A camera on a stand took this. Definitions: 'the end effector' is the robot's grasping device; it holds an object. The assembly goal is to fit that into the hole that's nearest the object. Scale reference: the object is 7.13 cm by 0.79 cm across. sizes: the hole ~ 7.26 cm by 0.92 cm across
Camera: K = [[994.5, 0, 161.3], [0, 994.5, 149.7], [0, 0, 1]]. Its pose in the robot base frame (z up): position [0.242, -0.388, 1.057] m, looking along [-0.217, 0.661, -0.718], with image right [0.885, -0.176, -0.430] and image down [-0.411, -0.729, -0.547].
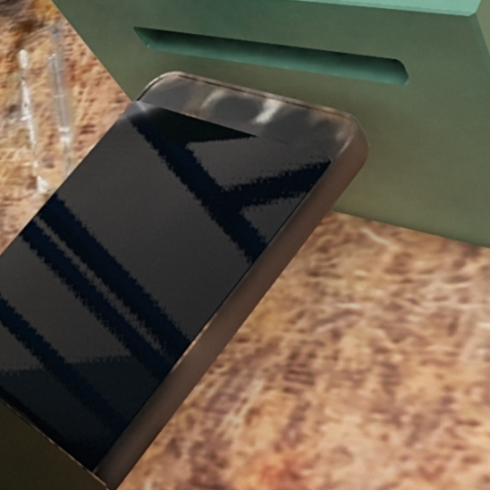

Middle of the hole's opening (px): [260, 53]
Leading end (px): [262, 98]
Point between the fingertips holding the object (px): [1, 388]
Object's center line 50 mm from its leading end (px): [123, 268]
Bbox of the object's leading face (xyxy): [172, 70, 370, 131]
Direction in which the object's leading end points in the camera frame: [0.62, -0.74, 0.26]
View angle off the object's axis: 69 deg
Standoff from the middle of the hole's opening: 8.6 mm
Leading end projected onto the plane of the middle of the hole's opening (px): [278, 68]
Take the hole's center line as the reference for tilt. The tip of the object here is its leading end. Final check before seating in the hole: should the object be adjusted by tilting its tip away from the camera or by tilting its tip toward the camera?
It should be adjusted by tilting its tip 4° away from the camera.
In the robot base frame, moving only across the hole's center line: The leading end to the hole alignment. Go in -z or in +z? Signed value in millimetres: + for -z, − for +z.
-4.9
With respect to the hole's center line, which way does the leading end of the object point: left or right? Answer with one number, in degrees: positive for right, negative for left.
11
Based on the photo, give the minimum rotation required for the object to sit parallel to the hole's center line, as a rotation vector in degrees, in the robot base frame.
[2, -2, 11]
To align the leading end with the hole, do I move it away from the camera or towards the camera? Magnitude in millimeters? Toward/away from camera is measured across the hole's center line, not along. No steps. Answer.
Towards, 2.4 mm
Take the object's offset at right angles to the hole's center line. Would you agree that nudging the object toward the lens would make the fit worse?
No
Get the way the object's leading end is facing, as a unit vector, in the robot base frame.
[0.79, 0.60, -0.05]
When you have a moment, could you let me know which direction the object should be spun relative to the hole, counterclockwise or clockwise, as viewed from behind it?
Clockwise
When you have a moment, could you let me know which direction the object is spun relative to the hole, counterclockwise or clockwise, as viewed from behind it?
Counterclockwise
